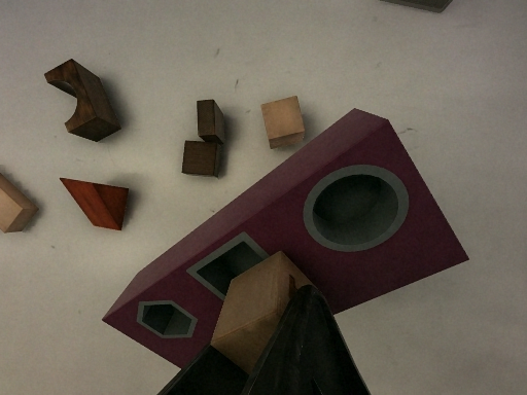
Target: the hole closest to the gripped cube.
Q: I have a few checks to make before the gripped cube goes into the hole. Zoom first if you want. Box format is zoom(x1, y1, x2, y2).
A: zoom(160, 110, 410, 360)
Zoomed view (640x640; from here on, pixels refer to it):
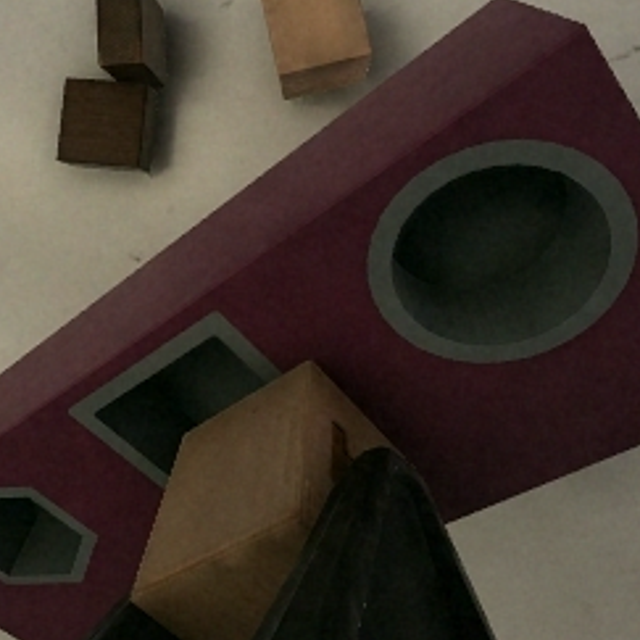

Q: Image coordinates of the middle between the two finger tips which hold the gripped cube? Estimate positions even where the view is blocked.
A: [259, 482]

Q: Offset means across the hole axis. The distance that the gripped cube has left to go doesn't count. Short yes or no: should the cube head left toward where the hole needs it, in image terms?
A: Yes

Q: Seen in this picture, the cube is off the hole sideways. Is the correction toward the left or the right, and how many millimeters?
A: Toward the left, 16 mm

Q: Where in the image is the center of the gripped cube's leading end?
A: [297, 449]

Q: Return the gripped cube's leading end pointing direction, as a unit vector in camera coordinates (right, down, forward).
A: [0.12, -0.42, 0.90]

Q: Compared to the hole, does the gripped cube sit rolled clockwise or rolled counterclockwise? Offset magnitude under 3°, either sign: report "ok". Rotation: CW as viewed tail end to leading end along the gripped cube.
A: ok

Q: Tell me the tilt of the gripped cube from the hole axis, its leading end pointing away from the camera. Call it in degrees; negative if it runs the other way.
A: +2.2

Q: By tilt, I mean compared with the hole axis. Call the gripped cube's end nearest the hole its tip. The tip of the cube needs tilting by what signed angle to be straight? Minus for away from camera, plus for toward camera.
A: +2.2°

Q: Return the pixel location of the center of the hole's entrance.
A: [209, 428]

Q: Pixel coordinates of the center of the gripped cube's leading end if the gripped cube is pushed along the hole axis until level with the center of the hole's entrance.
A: [297, 442]

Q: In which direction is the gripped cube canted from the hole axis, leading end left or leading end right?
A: right

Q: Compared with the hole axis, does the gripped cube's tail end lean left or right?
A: left

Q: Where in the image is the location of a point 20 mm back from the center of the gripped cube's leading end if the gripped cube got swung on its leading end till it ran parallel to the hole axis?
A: [293, 558]

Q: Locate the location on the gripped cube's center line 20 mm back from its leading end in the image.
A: [288, 554]

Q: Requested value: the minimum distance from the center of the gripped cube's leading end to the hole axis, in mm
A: 16 mm
